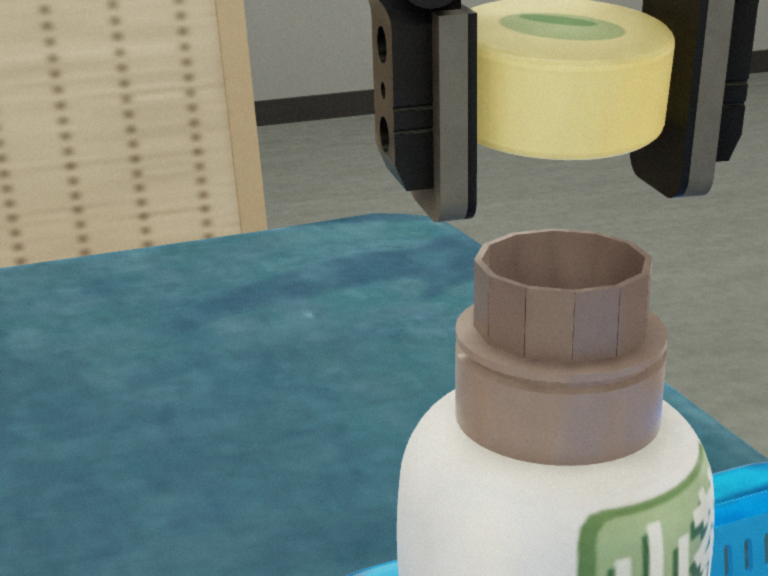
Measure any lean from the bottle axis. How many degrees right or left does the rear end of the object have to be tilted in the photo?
2.7° left.
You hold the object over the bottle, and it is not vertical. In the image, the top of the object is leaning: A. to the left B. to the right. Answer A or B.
B
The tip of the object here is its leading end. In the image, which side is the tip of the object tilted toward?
Left
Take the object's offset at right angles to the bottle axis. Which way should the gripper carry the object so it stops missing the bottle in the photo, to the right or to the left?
It should carry it to the right.
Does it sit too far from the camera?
No.
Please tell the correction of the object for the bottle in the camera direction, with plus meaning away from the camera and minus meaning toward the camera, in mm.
+1.3 mm
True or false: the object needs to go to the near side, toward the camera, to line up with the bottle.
False
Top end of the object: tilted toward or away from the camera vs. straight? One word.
toward
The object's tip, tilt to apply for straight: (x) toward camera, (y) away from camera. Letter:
x
